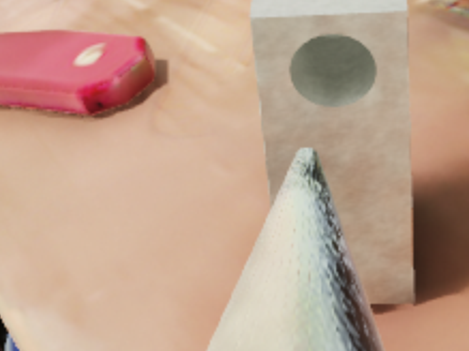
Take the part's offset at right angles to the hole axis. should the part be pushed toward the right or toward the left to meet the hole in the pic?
toward the right
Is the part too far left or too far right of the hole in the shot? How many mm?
Left, 4.3 mm
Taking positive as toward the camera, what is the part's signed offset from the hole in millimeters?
-4.3 mm
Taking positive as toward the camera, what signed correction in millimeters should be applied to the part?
+4.3 mm
